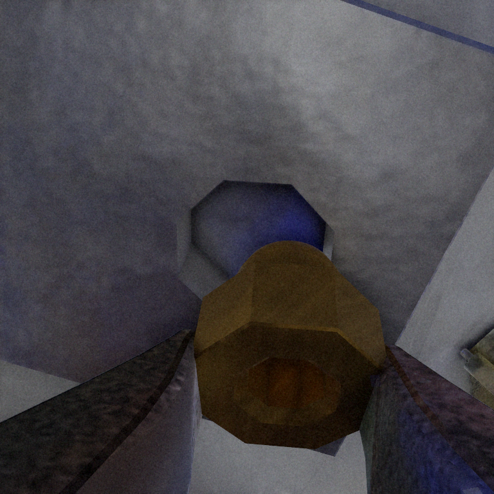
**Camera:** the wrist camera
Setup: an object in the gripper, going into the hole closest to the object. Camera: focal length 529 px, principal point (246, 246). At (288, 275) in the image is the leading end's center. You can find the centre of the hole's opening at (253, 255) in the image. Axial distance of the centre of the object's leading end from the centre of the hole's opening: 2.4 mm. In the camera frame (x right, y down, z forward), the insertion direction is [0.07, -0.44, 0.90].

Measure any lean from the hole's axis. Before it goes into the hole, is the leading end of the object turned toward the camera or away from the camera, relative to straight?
toward
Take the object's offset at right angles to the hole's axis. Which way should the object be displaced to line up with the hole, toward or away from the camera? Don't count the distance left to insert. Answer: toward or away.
toward
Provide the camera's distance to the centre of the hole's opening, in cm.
8.3 cm
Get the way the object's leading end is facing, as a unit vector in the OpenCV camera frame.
[0.08, -0.60, 0.79]
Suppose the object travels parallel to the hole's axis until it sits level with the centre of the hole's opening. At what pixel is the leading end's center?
(288, 268)
